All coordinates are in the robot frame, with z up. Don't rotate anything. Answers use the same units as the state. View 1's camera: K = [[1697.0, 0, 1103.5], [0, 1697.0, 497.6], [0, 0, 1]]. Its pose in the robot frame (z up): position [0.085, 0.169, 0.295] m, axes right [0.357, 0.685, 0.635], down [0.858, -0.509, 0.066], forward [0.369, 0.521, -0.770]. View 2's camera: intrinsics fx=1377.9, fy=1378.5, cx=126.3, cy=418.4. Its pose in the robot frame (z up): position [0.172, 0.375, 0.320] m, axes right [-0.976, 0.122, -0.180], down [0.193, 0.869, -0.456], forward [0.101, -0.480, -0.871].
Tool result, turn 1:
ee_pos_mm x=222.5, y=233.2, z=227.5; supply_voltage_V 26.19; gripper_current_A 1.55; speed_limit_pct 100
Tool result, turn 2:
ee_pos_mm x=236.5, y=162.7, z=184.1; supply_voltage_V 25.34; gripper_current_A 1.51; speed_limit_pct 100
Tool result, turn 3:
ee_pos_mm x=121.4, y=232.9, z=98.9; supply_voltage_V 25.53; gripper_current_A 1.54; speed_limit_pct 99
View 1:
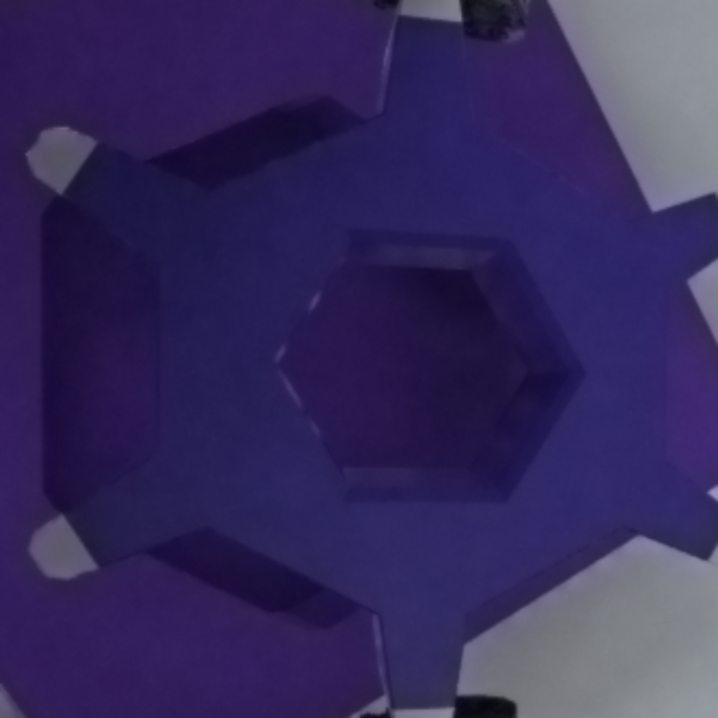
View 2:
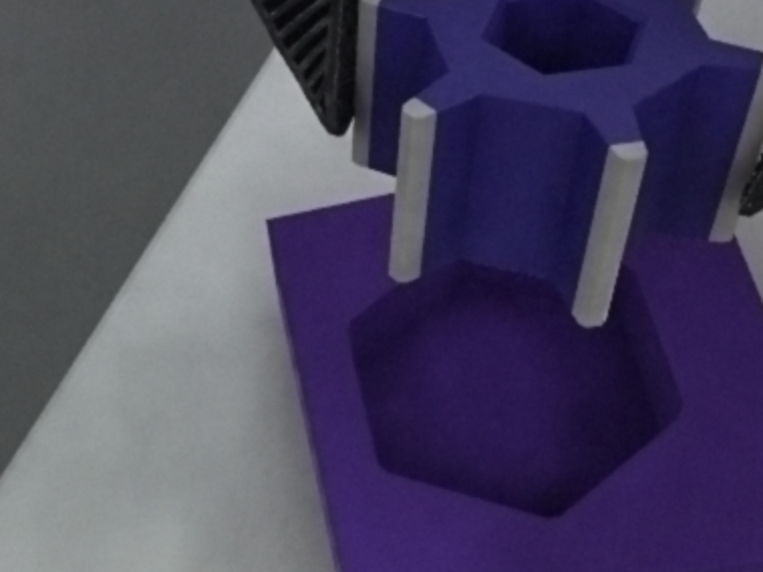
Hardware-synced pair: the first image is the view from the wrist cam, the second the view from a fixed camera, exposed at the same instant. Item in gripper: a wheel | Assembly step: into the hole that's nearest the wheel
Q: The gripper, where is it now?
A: x=121.4, y=232.9, z=98.9
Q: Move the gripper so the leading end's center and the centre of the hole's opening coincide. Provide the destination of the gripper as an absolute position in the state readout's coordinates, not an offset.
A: x=124.0, y=237.8, z=41.9
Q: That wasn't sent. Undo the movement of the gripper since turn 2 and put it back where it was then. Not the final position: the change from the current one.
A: x=115.1, y=-70.2, z=85.2
